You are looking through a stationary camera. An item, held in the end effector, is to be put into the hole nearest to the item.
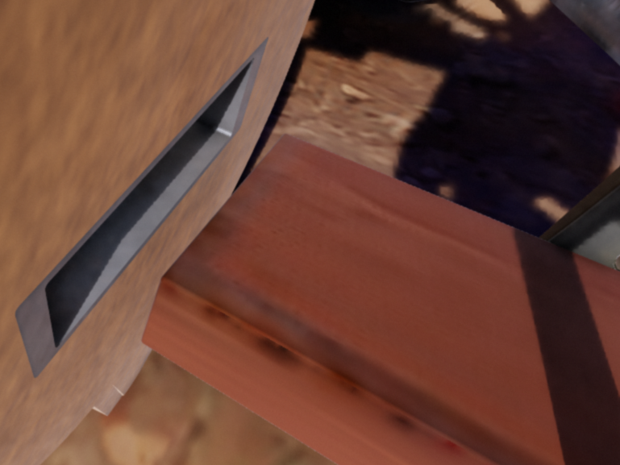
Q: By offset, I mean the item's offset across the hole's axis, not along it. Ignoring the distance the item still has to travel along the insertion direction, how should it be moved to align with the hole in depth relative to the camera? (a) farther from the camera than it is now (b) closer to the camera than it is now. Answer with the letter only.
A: b

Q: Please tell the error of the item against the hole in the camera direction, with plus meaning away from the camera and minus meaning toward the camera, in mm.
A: +22 mm

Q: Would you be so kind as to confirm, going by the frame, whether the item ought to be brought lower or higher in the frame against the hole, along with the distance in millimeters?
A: Higher, 1 mm

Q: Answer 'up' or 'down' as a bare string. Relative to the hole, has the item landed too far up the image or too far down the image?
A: down

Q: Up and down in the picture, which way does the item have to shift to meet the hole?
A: Up
